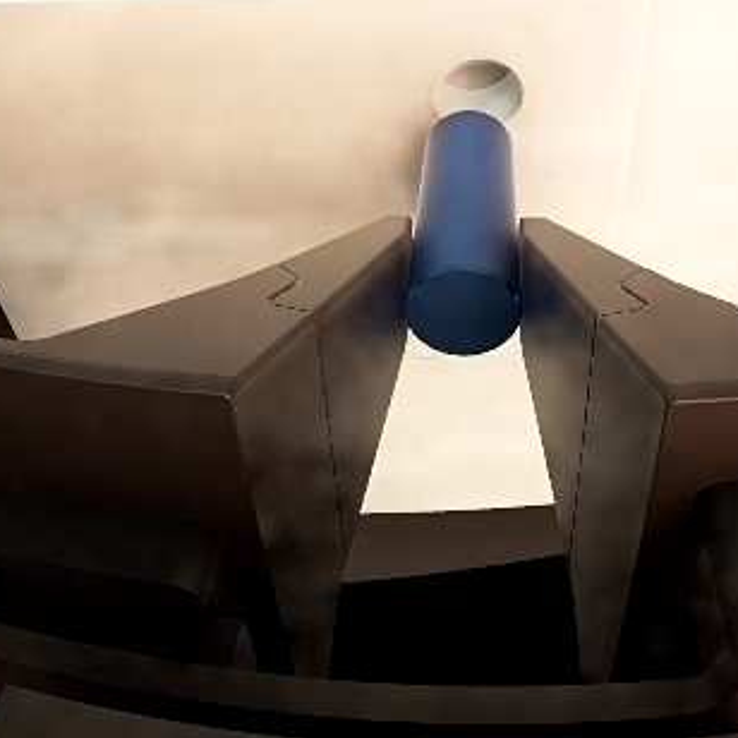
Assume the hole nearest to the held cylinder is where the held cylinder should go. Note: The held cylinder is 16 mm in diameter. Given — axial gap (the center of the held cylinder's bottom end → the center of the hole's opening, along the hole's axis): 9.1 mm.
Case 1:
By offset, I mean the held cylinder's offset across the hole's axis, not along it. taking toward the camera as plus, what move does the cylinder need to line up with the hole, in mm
+4.8 mm
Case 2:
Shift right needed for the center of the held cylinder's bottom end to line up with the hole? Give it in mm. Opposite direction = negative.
2.9
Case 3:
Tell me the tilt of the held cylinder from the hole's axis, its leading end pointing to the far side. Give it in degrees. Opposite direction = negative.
12.4
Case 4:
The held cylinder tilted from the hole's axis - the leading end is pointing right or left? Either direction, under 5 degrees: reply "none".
none
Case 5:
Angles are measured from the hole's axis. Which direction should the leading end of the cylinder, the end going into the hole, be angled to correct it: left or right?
left
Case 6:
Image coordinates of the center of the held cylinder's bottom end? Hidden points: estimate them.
(469, 148)
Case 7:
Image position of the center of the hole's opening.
(478, 96)
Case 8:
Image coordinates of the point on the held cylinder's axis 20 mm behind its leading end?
(467, 204)
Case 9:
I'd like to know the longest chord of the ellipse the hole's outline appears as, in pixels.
89
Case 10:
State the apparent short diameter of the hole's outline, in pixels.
71
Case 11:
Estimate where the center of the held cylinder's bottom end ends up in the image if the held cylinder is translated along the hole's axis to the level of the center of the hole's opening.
(465, 118)
